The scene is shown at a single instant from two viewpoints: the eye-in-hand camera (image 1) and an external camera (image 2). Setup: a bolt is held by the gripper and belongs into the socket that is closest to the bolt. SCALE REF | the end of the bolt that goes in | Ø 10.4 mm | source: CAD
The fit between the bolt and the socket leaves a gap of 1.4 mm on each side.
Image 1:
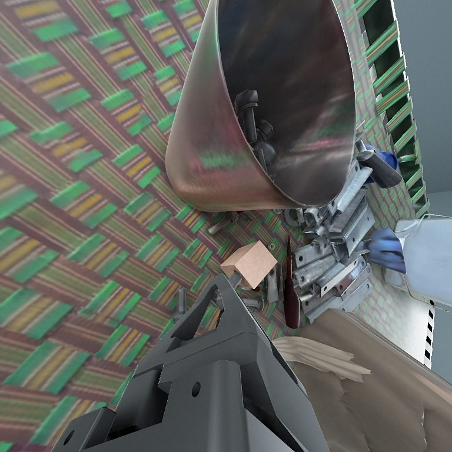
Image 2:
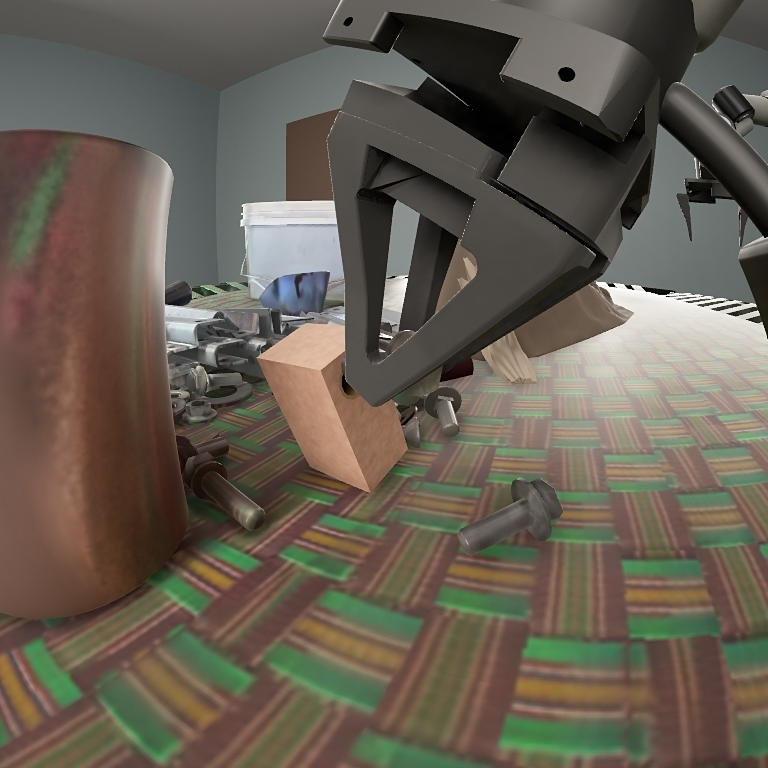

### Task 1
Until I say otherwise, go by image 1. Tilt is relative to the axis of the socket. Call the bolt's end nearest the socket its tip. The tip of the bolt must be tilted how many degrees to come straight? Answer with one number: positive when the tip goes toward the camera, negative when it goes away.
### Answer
+4°
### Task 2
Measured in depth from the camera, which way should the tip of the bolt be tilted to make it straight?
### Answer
Toward the camera
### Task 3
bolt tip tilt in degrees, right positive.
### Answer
-3
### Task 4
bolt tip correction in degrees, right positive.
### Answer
3
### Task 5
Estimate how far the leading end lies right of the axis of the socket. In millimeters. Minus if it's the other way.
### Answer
1
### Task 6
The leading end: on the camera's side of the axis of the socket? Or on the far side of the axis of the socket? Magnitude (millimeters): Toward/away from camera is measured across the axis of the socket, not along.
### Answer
8 mm to the camera's side
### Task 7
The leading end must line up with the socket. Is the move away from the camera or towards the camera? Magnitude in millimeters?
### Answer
8 mm away
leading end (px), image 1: (238, 275)
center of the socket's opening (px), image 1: (238, 274)
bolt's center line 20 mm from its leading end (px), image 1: (226, 290)
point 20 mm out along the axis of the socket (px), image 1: (225, 288)
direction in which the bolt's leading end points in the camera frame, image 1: [0.67, -0.57, 0.48]
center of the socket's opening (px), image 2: (353, 379)
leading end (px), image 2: (348, 365)
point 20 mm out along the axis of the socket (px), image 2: (394, 387)
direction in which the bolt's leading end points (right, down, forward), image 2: [-0.78, -0.06, 0.63]
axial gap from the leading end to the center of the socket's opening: 2 mm
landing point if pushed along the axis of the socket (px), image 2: (345, 364)
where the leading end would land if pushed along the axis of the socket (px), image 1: (239, 273)
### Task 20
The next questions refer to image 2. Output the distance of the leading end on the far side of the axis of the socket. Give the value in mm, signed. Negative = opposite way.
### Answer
-6
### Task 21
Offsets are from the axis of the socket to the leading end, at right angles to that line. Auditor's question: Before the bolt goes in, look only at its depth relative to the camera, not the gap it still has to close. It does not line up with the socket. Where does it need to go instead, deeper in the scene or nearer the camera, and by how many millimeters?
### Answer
Deeper in the scene, 6 mm
